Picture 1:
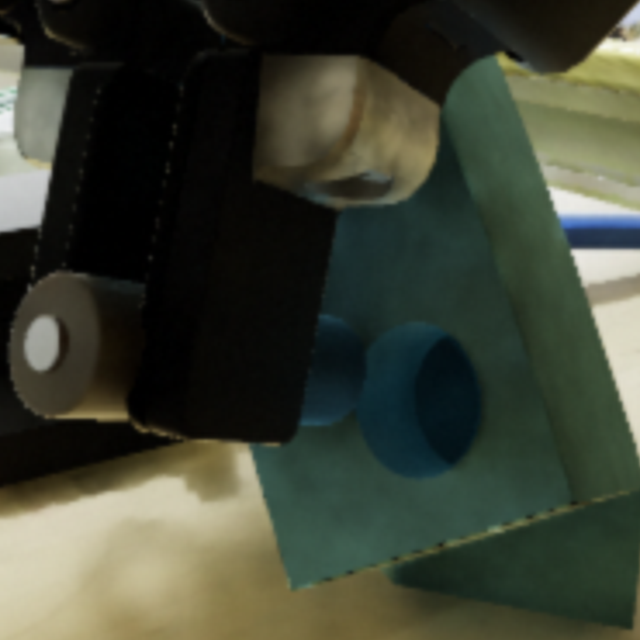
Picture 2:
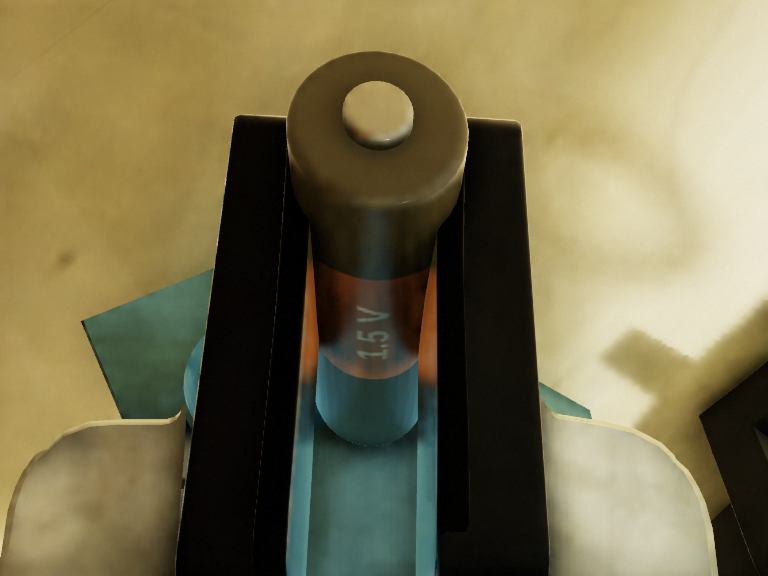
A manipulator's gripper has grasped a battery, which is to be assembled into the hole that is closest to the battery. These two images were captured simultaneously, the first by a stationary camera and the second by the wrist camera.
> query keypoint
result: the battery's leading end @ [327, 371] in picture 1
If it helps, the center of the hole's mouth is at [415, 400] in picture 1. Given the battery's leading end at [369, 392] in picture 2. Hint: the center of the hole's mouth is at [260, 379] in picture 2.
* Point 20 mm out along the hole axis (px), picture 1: [326, 404]
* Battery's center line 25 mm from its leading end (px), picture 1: [205, 350]
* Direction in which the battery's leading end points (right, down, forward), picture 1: [0.61, -0.04, 0.79]
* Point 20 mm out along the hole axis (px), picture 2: [246, 289]
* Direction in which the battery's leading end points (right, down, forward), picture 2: [-0.05, 0.47, 0.88]
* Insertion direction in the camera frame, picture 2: [-0.05, 0.55, 0.83]
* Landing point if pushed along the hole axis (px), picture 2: [369, 394]
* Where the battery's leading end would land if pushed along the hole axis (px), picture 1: [330, 371]

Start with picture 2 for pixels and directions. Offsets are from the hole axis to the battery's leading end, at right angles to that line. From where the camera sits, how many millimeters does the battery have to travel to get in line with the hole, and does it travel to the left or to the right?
13.1 mm, to the left

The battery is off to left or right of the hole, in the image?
Right

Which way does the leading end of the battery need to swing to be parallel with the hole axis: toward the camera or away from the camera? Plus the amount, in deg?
Toward, 6°

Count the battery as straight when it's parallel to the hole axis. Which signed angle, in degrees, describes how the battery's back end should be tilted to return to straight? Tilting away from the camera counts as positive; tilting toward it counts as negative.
+6°

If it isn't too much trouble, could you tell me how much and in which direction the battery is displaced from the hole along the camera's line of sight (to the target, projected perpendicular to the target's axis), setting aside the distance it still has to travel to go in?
2.7 mm toward the camera

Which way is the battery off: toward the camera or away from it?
Toward the camera, 2.7 mm.
